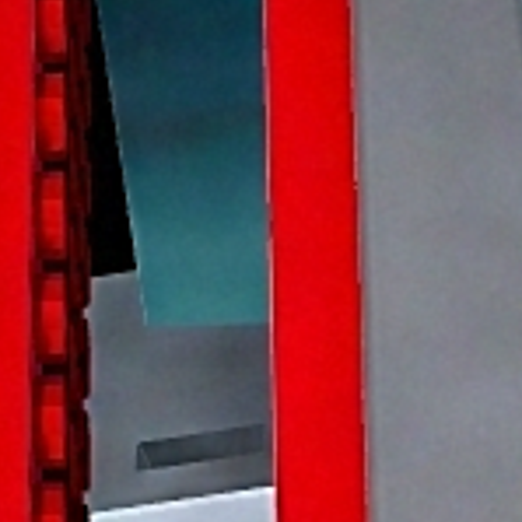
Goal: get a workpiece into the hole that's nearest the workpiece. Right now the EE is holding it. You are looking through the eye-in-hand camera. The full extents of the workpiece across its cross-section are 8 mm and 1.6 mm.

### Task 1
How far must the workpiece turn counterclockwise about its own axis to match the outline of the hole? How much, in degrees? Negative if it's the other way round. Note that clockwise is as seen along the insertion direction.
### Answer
0

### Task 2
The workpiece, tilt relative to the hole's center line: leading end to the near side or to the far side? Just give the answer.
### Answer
far side

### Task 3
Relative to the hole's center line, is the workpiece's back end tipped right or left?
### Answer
right

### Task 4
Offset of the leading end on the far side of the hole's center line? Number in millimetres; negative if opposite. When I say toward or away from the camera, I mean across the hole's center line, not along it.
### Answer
-1.9

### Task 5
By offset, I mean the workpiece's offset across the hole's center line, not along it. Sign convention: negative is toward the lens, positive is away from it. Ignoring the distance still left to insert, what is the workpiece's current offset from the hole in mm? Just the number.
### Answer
-1.9
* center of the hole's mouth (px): [199, 447]
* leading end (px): [208, 313]
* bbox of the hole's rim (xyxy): [134, 423, 264, 472]
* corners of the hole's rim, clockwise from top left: [137, 443], [264, 423], [263, 452], [134, 472]
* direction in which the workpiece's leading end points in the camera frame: [0.07, 0.28, 0.96]
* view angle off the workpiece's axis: 14°
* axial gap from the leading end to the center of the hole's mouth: 12.7 mm
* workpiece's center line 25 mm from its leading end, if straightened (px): [81, 35]
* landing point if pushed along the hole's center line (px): [265, 439]
